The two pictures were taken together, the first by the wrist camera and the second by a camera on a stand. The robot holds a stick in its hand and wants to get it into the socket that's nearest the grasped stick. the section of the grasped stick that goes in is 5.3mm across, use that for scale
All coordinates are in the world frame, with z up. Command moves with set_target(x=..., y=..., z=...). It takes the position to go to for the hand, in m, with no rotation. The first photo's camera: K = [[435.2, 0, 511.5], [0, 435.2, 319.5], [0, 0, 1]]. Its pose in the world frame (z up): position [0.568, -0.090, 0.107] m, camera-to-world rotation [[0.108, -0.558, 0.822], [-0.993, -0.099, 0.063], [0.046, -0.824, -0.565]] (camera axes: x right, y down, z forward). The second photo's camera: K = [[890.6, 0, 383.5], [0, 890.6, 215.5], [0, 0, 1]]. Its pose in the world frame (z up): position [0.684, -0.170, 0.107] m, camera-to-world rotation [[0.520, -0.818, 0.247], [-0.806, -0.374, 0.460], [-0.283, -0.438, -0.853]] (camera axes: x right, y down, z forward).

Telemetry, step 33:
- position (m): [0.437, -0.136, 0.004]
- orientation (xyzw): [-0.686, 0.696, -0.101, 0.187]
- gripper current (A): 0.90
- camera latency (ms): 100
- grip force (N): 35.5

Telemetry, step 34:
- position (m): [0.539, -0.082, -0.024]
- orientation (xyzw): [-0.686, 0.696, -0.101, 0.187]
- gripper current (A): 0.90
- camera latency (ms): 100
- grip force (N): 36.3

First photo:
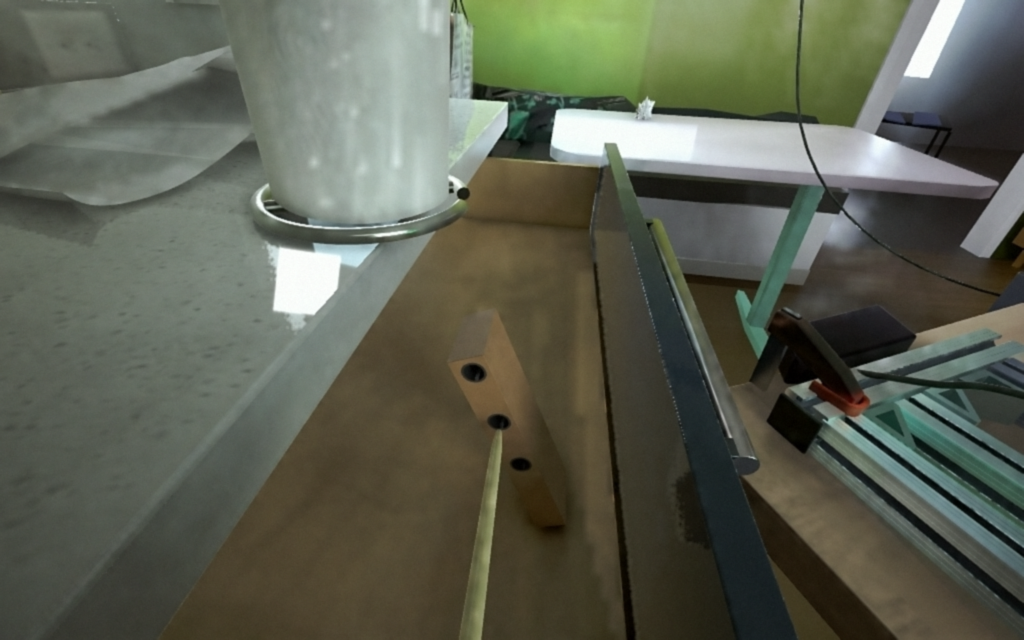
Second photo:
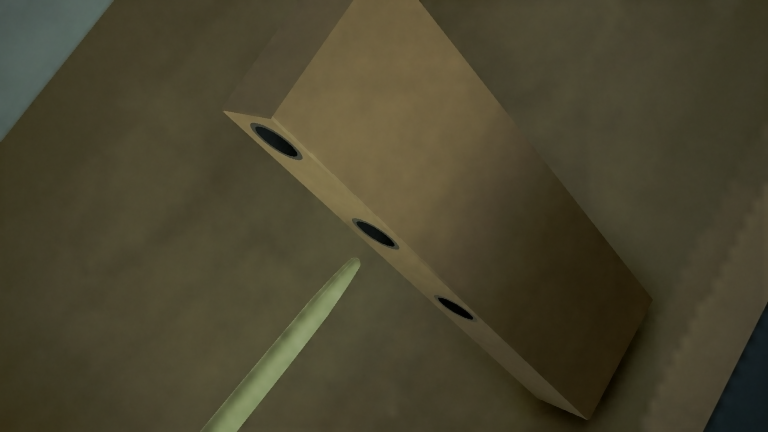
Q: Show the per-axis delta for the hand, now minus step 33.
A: [0.102, 0.054, -0.028]

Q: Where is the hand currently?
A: [0.539, -0.082, -0.024]

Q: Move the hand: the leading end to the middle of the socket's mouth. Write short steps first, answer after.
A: Now at [0.539, -0.082, -0.024]
Move by [0.008, 0.001, -0.002]
x: 0.539 + 0.008 = 0.547
y: -0.082 + 0.001 = -0.081
z: -0.024 - 0.002 = -0.026
Answer: set_target(x=0.547, y=-0.081, z=-0.026)
